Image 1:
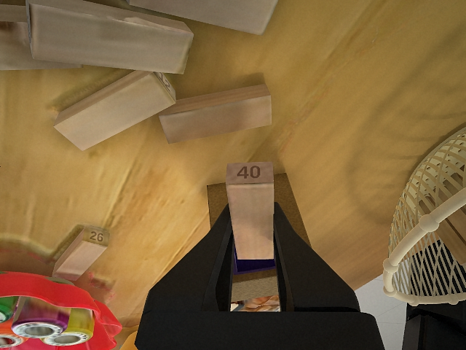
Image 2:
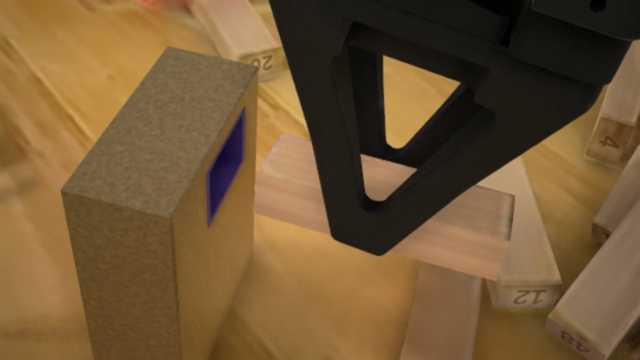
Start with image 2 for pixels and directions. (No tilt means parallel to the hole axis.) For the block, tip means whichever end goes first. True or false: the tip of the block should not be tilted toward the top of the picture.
True
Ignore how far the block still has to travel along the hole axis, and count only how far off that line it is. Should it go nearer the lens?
No
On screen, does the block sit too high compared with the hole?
Yes
